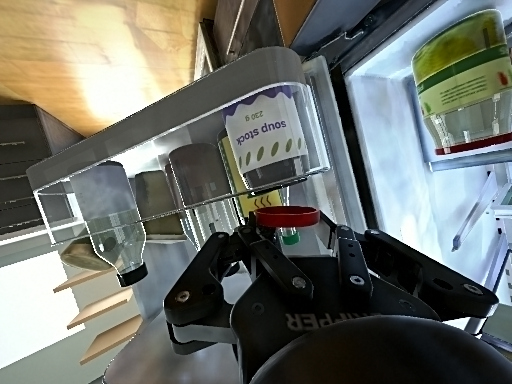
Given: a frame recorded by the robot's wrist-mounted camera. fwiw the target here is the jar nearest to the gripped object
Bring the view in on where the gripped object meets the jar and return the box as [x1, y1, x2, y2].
[210, 120, 340, 250]
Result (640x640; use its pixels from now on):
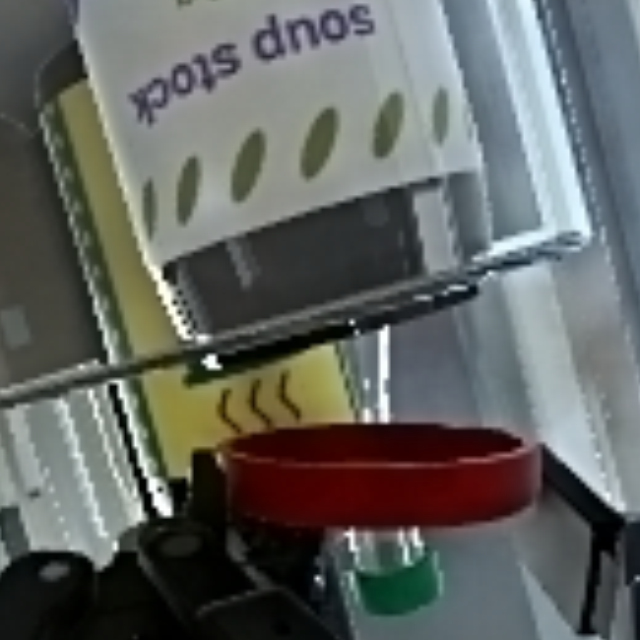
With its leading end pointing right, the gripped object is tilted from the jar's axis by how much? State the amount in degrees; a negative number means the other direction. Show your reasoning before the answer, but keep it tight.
Leading end at [370, 440]
10 mm back along its center line: [372, 489]
If it were straight, that would be at [383, 487]
The difference has a component of 11.0 px left
At about 4.91 px/mm, that's 11.0 / 4.91 = 2.2 mm
Its tail end leans asin(2.2 / 10) = 13° that way, so its leading end points right
So: 13
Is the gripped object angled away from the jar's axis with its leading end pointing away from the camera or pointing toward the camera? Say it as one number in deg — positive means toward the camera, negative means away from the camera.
-4
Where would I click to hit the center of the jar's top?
[341, 330]
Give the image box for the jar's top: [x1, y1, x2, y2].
[207, 293, 482, 368]
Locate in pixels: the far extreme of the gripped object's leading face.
[364, 422]
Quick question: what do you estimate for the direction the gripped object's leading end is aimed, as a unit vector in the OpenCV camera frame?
[-0.03, -1.00, -0.02]
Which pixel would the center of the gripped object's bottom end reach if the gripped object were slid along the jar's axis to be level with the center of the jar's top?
[341, 330]
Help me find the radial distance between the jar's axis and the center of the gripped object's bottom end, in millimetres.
0.4 mm
